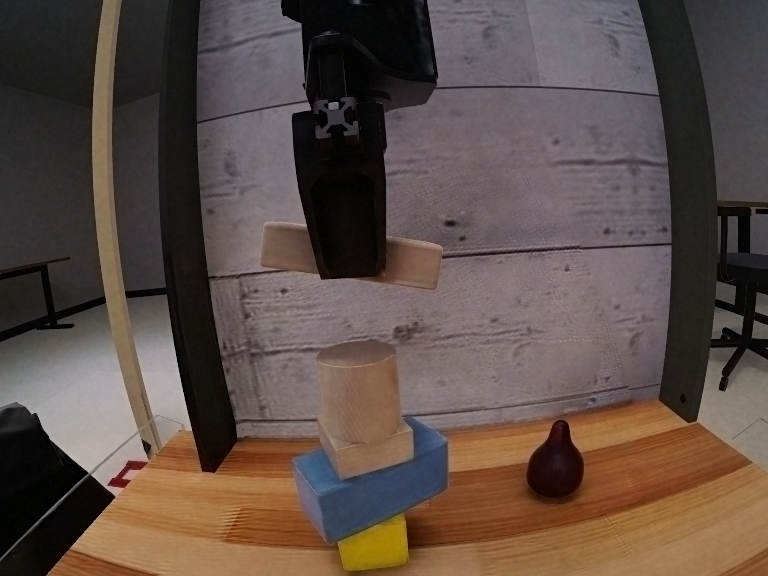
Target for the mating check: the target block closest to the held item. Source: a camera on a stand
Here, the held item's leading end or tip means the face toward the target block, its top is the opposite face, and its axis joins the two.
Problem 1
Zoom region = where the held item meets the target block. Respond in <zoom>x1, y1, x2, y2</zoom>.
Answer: <zoom>240, 180, 490, 430</zoom>
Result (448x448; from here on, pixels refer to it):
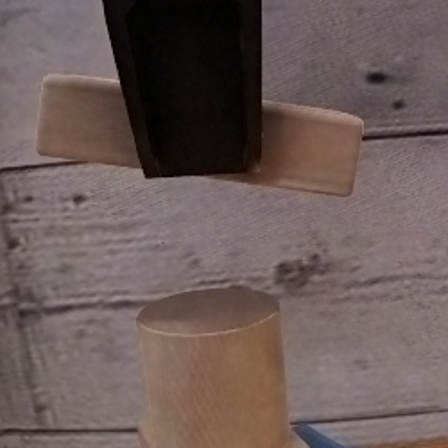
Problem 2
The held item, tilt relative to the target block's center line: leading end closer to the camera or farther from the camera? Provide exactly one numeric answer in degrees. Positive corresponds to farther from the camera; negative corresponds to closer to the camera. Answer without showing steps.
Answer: 0
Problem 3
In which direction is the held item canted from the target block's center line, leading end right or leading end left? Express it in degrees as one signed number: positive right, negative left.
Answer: -13
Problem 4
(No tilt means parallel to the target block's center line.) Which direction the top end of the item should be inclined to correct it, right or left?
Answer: It should be inclined to the left.
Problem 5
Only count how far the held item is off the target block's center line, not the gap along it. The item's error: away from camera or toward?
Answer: Away from the camera.
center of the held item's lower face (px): x=194, y=168
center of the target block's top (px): x=207, y=308
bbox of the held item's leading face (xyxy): [32, 142, 353, 199]
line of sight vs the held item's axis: 83 degrees
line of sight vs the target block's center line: 71 degrees
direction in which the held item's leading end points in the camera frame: [-0.14, 0.98, 0.15]
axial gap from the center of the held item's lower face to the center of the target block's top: 27 mm
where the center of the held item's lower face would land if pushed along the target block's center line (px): x=208, y=295
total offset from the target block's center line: 9 mm
